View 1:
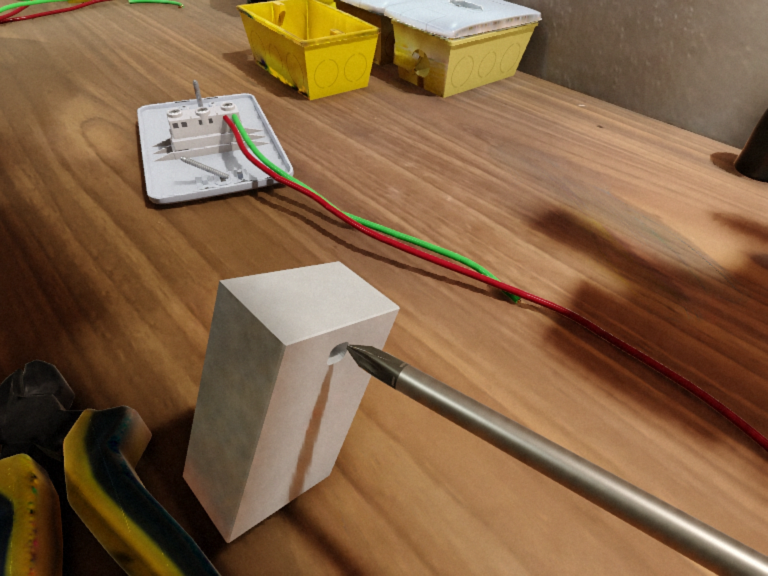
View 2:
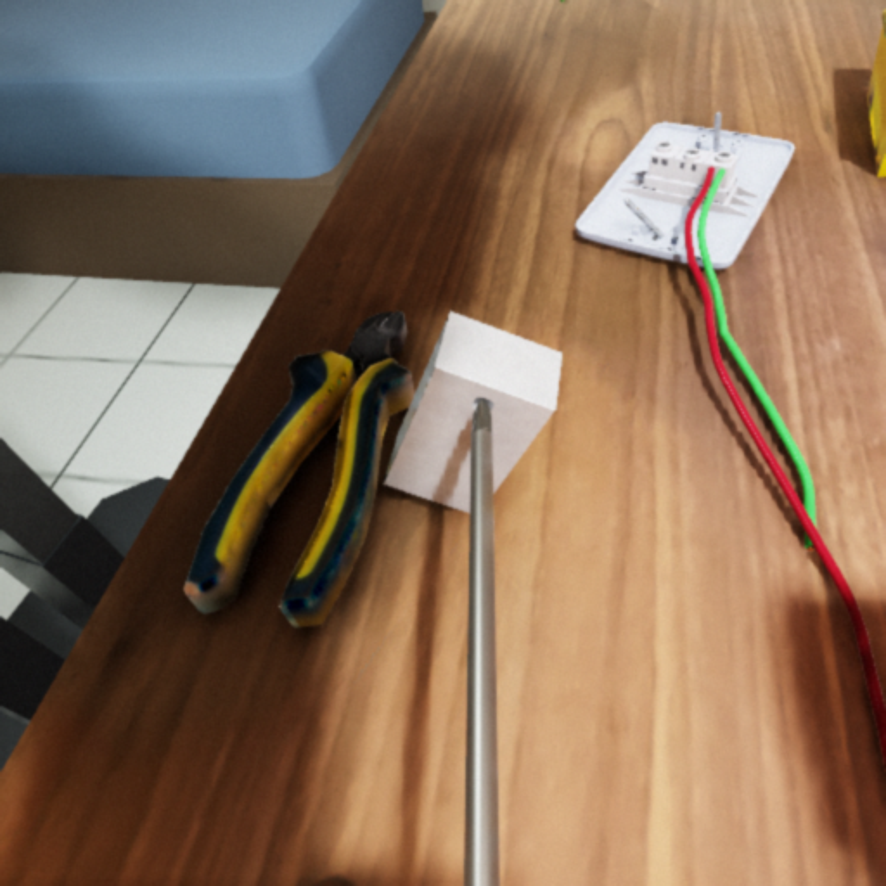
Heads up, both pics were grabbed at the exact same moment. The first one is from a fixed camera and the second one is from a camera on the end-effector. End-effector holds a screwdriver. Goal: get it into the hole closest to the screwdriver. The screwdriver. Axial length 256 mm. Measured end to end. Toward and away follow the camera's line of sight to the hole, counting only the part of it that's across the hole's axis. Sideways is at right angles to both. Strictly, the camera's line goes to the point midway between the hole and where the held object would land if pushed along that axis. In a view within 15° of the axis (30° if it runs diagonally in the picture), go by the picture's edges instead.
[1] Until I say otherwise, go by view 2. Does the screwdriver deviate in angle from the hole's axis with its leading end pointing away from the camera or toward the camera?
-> away
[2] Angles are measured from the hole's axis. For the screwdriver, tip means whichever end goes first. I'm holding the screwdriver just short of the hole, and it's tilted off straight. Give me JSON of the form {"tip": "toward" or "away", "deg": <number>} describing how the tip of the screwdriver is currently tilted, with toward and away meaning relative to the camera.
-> {"tip": "away", "deg": 8}
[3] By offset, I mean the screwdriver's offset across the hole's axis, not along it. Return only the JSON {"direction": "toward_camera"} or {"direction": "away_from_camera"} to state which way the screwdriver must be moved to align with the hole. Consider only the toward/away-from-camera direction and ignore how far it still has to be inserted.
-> {"direction": "away_from_camera"}
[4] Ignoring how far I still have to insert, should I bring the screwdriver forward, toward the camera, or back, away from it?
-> I should bring it back.
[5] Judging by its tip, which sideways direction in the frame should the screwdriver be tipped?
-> Right
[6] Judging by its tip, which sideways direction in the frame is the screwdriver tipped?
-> Left
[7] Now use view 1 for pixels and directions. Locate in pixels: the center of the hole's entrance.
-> (338, 353)
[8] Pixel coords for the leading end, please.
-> (347, 346)
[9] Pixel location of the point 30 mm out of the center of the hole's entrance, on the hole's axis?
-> (435, 441)
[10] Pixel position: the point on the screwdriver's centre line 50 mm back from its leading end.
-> (572, 472)
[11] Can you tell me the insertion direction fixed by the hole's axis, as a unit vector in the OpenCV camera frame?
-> [-0.71, -0.53, 0.47]
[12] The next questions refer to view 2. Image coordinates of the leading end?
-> (481, 400)
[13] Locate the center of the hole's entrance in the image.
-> (483, 405)
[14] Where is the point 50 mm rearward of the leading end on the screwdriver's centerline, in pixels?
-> (481, 541)
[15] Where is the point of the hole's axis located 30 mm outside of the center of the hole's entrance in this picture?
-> (466, 486)
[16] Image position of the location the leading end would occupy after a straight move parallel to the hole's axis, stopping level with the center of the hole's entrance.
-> (483, 393)
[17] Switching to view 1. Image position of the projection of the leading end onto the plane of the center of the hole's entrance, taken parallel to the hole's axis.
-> (339, 338)
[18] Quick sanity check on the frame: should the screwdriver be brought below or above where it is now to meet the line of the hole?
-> Below
